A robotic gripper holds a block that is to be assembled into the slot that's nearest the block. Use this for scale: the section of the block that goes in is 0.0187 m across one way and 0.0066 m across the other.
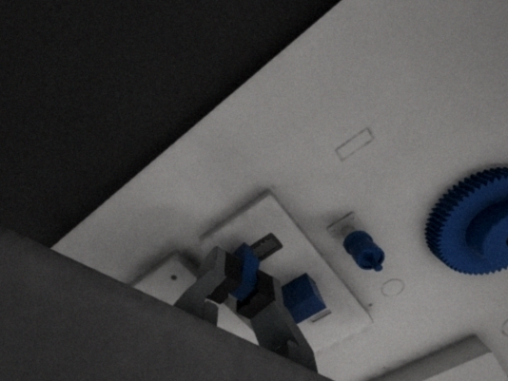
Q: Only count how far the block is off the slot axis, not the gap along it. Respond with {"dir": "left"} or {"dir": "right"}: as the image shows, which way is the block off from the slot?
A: {"dir": "left"}
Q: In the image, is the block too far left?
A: Yes
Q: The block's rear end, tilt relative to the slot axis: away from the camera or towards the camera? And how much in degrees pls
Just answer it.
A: 0°
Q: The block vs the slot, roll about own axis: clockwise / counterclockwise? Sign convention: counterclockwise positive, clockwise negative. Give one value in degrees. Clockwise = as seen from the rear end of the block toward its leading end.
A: 10
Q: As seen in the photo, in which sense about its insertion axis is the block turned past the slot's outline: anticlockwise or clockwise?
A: anticlockwise
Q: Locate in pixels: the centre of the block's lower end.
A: [237, 256]
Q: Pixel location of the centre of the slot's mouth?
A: [259, 250]
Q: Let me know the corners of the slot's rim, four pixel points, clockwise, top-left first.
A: [242, 255], [270, 237], [278, 246], [250, 264]
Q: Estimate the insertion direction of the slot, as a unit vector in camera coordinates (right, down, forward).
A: [0.01, -0.38, 0.92]
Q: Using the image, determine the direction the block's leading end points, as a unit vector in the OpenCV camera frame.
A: [-0.01, -0.38, 0.92]
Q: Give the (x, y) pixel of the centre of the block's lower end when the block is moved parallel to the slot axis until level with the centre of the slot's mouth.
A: [236, 252]
